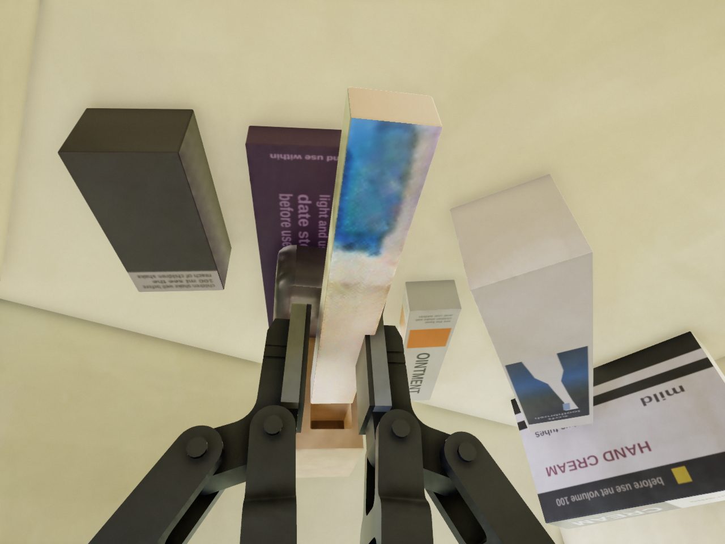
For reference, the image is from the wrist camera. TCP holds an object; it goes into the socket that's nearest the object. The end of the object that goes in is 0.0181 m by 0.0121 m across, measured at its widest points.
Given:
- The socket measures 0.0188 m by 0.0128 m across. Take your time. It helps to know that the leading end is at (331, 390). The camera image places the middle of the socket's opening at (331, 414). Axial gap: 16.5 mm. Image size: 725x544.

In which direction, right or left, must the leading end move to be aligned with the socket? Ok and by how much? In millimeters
3 mm right

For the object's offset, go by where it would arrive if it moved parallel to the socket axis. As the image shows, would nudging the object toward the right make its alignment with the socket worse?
No

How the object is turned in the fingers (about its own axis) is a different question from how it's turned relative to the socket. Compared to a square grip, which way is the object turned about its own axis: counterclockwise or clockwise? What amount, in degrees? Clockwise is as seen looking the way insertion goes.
3° counterclockwise

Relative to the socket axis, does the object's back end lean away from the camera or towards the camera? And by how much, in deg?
0°

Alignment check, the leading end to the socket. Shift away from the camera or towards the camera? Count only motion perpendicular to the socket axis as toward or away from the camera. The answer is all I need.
Towards

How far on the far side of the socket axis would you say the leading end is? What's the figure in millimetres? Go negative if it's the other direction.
4

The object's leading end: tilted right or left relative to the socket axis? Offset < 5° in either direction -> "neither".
neither

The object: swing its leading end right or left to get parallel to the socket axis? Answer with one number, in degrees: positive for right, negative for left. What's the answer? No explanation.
-1

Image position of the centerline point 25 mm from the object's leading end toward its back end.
(337, 363)

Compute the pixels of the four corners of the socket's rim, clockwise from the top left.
(310, 401), (350, 401), (352, 428), (310, 429)

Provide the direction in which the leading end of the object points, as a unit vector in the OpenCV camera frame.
[-0.15, 0.64, 0.76]

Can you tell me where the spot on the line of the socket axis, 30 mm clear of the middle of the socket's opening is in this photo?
(339, 387)

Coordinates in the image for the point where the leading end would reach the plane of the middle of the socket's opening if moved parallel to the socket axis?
(327, 405)
